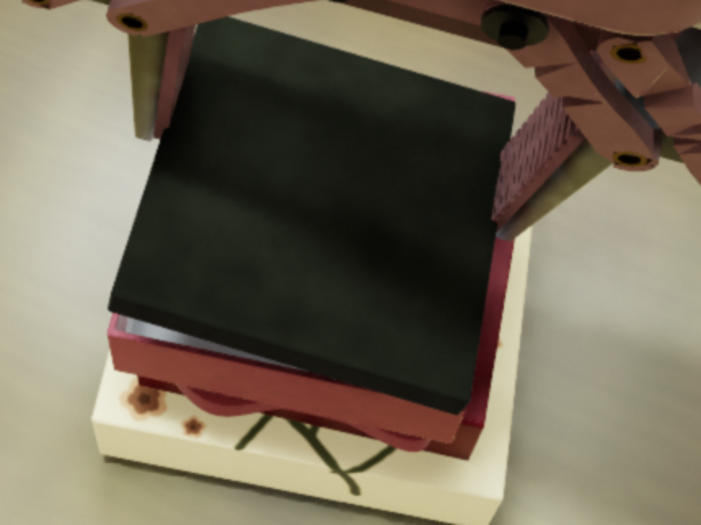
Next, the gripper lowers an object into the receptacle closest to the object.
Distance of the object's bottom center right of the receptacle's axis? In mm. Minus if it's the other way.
-0.1
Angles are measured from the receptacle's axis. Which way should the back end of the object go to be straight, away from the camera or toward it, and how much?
Toward the camera, 2.8 degrees.
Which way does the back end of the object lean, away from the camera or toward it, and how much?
Away from the camera, 2.8 degrees.
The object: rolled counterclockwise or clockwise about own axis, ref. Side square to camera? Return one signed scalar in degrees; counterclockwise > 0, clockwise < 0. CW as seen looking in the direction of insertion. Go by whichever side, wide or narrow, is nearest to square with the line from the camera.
9.3
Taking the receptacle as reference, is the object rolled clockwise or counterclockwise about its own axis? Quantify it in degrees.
clockwise, 0.5 degrees
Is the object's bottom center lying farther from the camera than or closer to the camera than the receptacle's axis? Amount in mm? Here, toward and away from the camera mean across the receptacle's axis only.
closer, 7.8 mm
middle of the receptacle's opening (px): (319, 210)
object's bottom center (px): (318, 209)
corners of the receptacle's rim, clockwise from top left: (197, 44), (510, 99), (460, 405), (112, 330)
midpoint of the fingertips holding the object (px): (325, 165)
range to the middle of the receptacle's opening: 32.2 cm
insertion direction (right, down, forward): [0.04, 0.48, 0.88]
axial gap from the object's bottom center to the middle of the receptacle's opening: 13.9 mm
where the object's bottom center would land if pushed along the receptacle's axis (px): (315, 239)
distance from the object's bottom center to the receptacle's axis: 7.8 mm
